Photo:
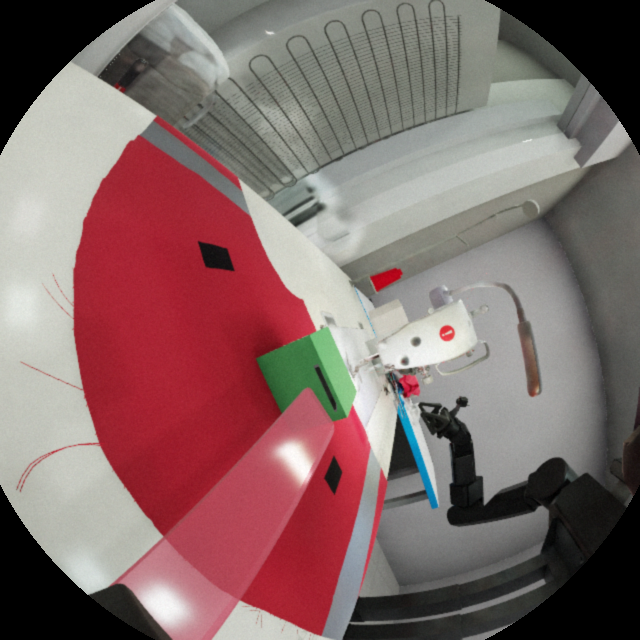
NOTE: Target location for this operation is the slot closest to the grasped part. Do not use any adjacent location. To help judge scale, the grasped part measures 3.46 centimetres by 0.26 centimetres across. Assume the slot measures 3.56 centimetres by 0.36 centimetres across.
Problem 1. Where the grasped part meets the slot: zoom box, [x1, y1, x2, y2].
[140, 270, 440, 570]
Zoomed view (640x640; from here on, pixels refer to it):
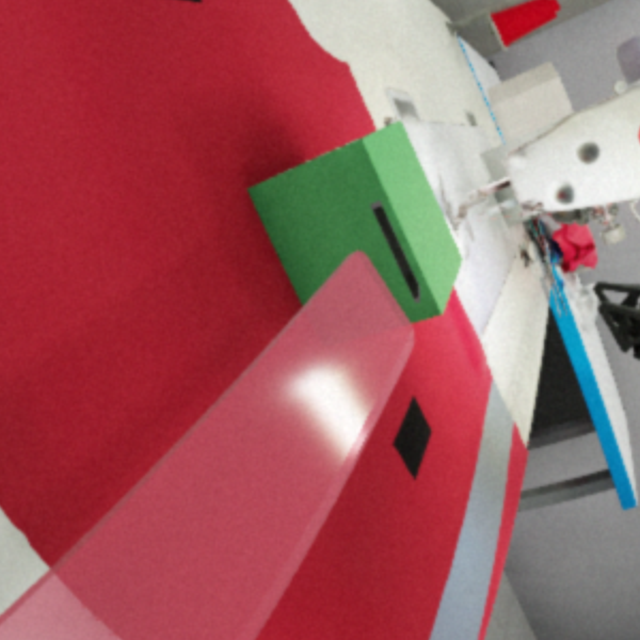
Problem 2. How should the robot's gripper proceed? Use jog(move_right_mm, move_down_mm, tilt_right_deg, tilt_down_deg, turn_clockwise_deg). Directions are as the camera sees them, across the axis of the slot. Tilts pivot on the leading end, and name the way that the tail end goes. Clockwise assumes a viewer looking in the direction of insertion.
jog(-4.1, -2.3, 2, -5, 6)
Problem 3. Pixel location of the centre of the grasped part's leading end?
(388, 295)
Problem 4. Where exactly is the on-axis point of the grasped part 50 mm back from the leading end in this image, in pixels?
(319, 401)
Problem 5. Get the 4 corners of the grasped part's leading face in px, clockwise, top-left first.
(356, 252), (363, 249), (417, 334), (410, 336)
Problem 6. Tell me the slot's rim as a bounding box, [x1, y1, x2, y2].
[373, 205, 418, 296]
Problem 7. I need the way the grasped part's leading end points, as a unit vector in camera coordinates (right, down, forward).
[0.30, -0.17, 0.94]
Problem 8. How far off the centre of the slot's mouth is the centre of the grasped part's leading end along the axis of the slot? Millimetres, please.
28.5 mm
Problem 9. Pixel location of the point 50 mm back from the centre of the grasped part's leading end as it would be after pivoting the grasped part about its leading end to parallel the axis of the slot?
(326, 389)
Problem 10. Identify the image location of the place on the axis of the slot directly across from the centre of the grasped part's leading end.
(374, 286)
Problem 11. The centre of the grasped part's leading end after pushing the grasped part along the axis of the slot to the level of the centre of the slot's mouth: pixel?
(409, 260)
